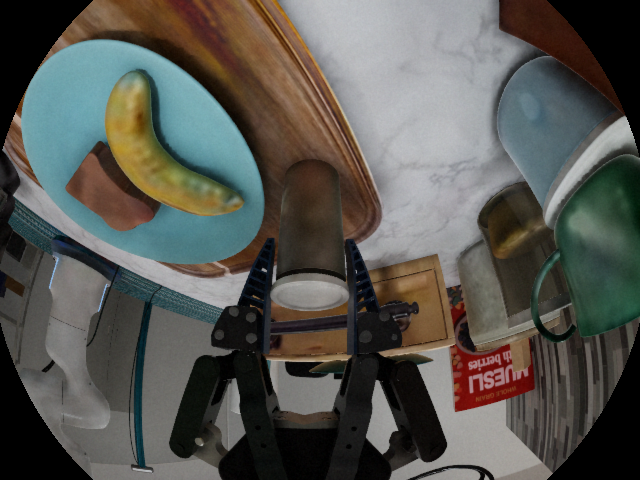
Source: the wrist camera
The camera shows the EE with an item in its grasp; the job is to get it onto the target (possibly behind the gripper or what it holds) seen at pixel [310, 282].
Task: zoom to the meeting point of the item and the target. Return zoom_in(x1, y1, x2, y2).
zoom_in(220, 200, 370, 350)
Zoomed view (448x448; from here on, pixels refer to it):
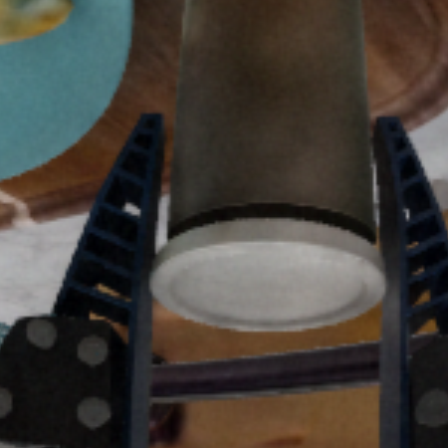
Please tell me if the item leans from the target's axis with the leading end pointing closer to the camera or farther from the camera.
Farther
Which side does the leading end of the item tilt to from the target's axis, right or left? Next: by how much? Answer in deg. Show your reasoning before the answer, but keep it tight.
Leading end at (268, 270)
10 mm back along its center line: (267, 322)
If it were straight, that would be at (268, 323)
The difference has a component of 0.5 px left
At about 5.7 px/mm, that's 0.5 / 5.7 = 0.1 mm
Its rear end leans asin(0.1 / 10) = 1° that way, so its leading end points right
So: 1° right
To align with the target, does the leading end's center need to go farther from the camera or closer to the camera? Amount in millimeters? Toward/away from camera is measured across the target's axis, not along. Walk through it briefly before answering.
Leading end at (268, 270), target at (271, 246)
Gap along the axis ≈ 4.6 mm
Pushed straight on, it lands at (268, 246)
Its miss has a component of 0.5 px farther from the camera
Scale that way ≈ 1.87 px/mm
Offset = 0.5 / 1.87 = 0.3 mm
So: 0.3 mm closer
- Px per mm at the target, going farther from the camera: 1.9
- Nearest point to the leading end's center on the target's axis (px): (271, 269)
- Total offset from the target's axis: 0.6 mm
